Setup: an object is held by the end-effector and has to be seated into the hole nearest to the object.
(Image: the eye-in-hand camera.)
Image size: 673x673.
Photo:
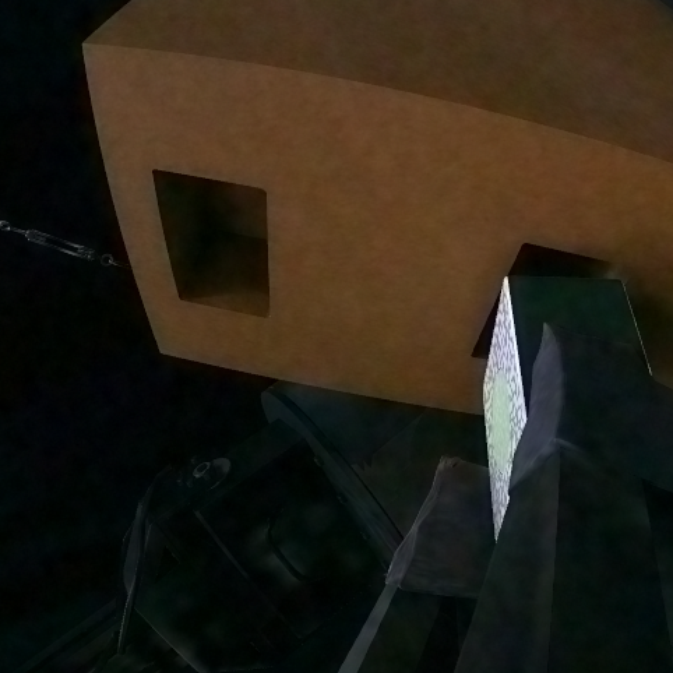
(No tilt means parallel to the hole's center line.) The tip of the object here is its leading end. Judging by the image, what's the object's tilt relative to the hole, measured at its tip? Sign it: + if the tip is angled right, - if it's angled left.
-6.1°
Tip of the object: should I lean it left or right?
Right.
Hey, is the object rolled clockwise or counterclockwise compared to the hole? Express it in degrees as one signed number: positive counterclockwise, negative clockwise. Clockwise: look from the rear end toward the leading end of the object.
8.9
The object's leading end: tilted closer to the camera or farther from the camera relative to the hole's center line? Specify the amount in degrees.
1.7° farther
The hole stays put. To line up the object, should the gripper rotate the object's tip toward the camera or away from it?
Rotate the tip 1.7° toward the camera.
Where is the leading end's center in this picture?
(545,337)
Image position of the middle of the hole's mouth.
(545,316)
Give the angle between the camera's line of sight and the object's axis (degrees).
53.5
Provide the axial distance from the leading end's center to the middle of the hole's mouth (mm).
5.0
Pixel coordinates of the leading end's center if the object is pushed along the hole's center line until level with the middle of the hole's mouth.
(544,316)
